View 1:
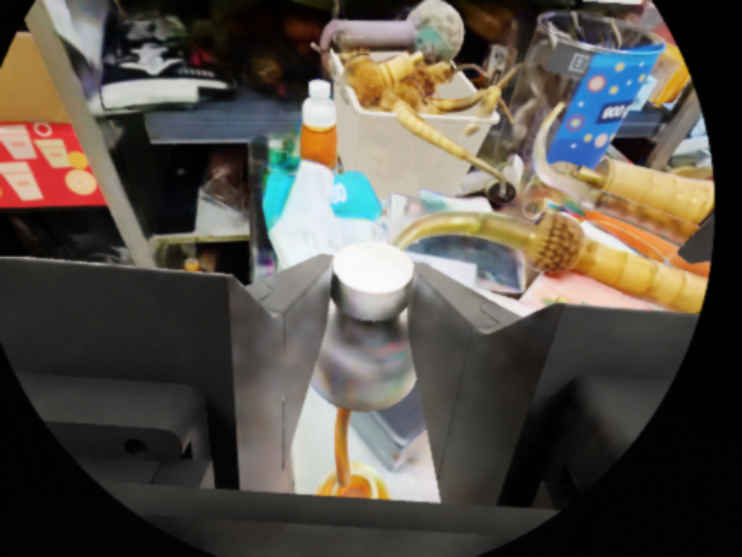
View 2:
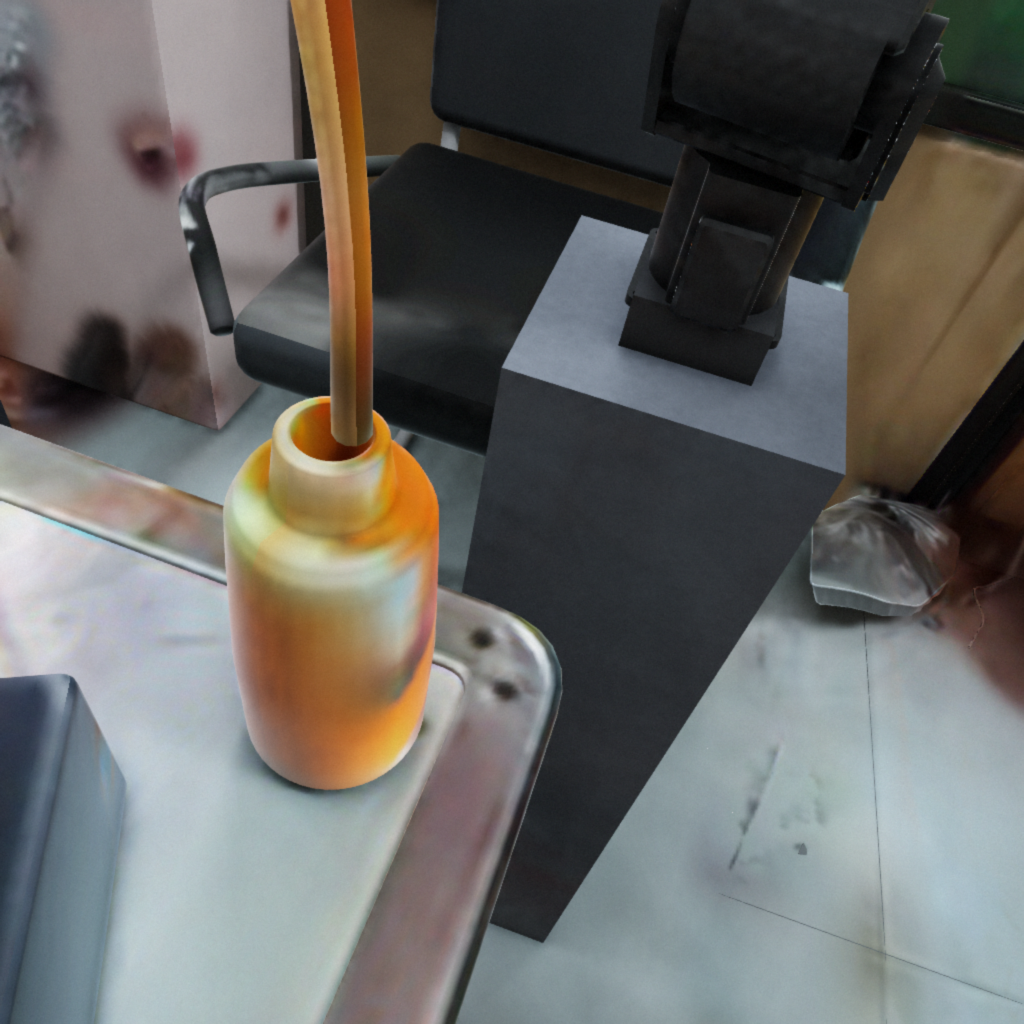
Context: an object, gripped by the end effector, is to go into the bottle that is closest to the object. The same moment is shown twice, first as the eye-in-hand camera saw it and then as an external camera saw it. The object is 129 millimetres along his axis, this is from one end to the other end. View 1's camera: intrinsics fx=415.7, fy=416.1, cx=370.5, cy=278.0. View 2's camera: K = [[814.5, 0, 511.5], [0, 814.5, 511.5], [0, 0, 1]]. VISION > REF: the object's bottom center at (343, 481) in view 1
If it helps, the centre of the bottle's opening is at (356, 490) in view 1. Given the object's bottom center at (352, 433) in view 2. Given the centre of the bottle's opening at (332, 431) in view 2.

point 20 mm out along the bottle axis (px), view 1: (359, 476)
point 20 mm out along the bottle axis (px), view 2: (331, 337)
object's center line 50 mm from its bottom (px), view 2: (324, 150)
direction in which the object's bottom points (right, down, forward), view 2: [-0.09, 0.59, 0.81]
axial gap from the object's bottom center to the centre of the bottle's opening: 5.0 mm
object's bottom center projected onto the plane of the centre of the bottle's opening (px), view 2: (352, 454)
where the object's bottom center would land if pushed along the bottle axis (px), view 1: (343, 484)
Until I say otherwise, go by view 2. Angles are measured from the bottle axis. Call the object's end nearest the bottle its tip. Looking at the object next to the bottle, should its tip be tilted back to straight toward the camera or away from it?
Its tip should be tilted back toward the camera.
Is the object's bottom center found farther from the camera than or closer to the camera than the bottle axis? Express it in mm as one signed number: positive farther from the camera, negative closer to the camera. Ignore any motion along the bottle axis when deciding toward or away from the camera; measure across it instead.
-5.7
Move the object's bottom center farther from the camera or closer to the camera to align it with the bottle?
farther
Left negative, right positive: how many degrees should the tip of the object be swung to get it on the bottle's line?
-4°
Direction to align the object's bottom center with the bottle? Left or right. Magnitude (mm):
left, 3.4 mm
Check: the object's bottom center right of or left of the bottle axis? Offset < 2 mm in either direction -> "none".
right
